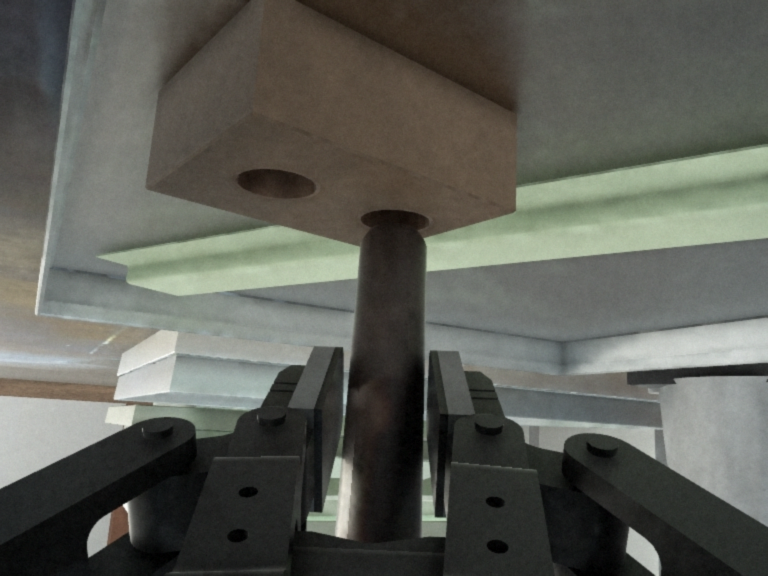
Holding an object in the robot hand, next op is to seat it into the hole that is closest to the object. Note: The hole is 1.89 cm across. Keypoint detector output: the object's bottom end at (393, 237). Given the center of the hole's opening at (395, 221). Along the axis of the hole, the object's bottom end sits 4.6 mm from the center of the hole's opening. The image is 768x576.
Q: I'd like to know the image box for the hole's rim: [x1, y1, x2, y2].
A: [360, 209, 429, 231]
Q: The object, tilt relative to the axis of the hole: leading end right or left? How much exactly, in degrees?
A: 0°
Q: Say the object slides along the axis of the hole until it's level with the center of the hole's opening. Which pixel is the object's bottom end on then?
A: (394, 221)
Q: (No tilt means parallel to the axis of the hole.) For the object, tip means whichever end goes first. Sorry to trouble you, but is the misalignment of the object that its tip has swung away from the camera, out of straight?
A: Yes
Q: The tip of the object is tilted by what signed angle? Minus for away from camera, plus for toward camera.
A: -15°
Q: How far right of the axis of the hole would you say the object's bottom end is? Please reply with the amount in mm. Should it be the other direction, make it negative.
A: -0.1
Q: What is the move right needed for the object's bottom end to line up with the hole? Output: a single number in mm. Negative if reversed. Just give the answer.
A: 0.1
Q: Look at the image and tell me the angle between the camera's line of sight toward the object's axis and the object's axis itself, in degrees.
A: 58°
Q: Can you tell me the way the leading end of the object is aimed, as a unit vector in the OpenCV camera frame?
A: [0.05, -0.89, 0.46]
